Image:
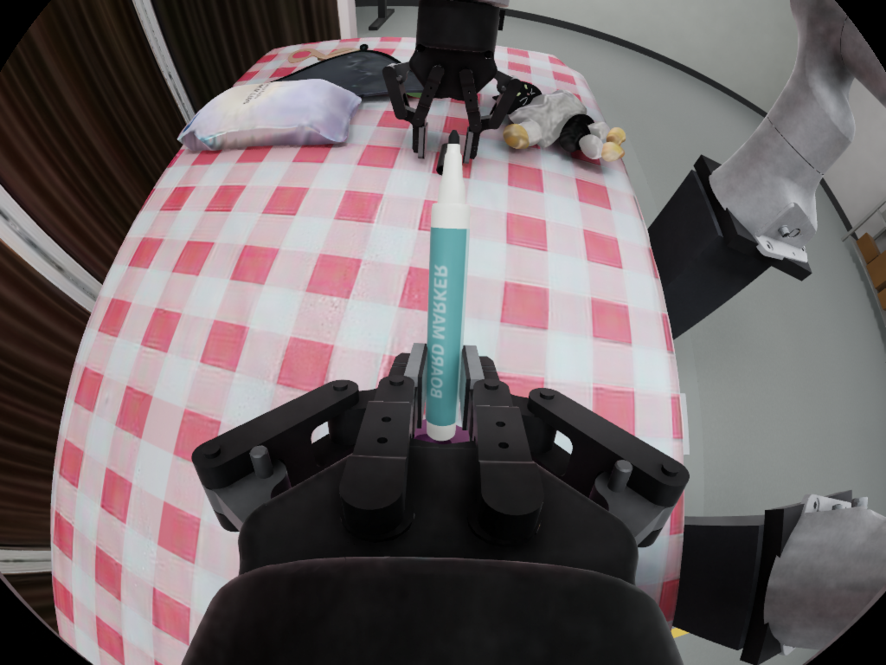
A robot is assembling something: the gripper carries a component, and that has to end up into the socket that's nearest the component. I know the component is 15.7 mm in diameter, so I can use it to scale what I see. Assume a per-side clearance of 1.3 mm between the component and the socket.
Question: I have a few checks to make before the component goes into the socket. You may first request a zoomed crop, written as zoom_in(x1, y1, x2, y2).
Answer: zoom_in(350, 310, 510, 470)
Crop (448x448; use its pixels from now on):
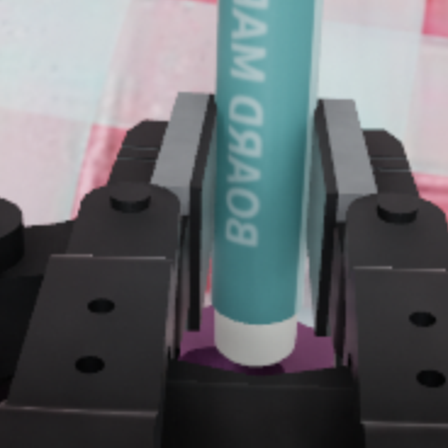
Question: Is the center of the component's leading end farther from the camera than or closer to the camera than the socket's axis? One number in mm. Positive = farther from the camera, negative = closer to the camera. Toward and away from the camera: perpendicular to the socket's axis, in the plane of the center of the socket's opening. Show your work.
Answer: Leading end at (254, 345), socket at (232, 367)
Gap along the axis ≈ 3.4 mm
Pushed straight in, it lands at (252, 363)
Its miss has a component of 6.1 px farther from the camera
Scale that way ≈ 2.19 px/mm
Offset = 6.1 / 2.19 = 2.8 mm
Answer: 2.8
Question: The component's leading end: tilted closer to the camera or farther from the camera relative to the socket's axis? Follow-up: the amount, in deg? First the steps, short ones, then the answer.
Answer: If it were straight, the component would be seen about 68° from end-on
It's seen about 54° from end-on
Its tail end leans 68 - 54 = 14° closer to the camera, so its leading end points farther from the camera
Answer: 14° farther
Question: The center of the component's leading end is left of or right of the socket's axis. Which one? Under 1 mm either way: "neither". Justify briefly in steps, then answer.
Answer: Leading end at (254, 345), socket at (232, 367)
Gap along the axis ≈ 3.4 mm
Pushed straight in, it lands at (252, 363)
Its miss has a component of 19.5 px right
Scale that way ≈ 5.76 px/mm
Offset = 19.5 / 5.76 = 3.4 mm
Answer: right
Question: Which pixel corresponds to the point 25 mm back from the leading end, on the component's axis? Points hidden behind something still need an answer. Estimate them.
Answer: (260, 221)
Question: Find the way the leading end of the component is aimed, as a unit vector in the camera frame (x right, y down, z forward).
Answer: [-0.04, 0.94, 0.33]
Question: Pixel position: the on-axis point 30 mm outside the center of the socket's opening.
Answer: (253, 201)
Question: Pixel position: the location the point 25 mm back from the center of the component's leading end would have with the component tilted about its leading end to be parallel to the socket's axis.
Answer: (272, 209)
